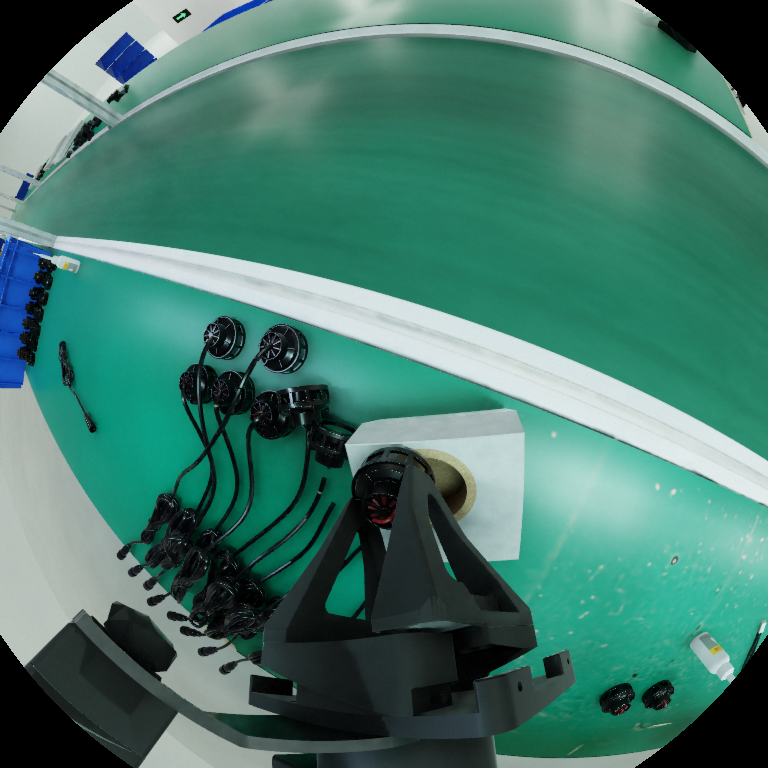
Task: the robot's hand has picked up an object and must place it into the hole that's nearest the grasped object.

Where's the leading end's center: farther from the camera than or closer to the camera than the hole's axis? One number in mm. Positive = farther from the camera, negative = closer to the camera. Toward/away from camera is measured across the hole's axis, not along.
-3.5
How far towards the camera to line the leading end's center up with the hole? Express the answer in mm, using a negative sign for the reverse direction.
-3.5
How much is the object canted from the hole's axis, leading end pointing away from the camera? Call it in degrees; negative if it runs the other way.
-1
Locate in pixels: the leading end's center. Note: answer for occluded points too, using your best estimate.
(397, 479)
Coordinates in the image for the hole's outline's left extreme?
(389, 480)
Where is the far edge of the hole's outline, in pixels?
(417, 519)
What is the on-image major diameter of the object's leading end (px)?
76 px
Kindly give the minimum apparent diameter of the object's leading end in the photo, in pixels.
60 px
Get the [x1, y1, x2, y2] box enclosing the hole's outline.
[389, 457, 466, 521]
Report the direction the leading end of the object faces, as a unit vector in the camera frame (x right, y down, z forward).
[0.24, -0.30, 0.92]
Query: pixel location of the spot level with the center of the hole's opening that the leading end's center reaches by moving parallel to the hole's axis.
(398, 476)
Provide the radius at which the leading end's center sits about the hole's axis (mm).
17.0 mm
